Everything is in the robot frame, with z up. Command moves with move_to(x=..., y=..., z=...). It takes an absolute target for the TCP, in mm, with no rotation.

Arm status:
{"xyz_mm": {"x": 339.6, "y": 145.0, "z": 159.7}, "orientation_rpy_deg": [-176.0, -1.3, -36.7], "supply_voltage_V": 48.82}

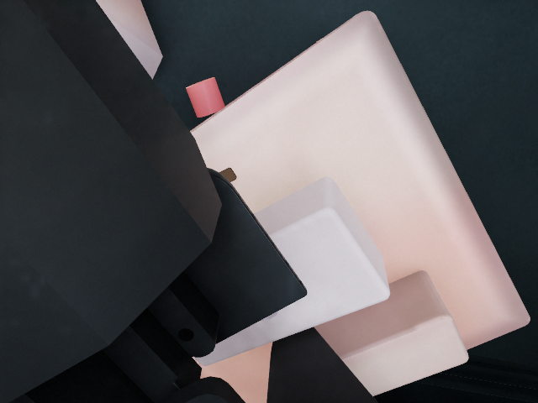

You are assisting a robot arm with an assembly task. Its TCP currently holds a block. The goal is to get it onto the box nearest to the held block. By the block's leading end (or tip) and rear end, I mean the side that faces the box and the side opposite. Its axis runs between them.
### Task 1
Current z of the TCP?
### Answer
159.7 mm
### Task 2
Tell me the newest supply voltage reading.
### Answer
48.82 V
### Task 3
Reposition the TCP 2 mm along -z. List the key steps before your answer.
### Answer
Now at {"x": 339.6, "y": 145.0, "z": 159.7}
Move by {"x": 0.0, "y": 0.0, "z": -2.0}
x: 339.6 + 0.0 = 339.6
y: 145.0 + 0.0 = 145.0
z: 159.7 - 2.0 = 157.7
Answer: move_to(x=339.6, y=145.0, z=157.7)
